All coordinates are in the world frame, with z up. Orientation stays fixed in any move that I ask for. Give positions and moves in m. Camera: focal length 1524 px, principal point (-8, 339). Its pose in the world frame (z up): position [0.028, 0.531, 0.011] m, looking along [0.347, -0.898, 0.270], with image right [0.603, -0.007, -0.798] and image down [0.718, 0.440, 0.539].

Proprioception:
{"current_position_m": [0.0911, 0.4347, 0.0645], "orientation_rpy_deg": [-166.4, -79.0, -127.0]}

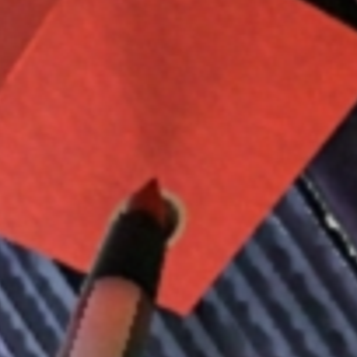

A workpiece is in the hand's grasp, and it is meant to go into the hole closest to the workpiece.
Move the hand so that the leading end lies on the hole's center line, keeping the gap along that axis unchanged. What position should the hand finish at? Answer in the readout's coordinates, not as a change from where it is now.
[0.0982, 0.4328, 0.0702]
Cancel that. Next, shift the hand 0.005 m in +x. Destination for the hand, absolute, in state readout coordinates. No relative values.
[0.0961, 0.4347, 0.0645]
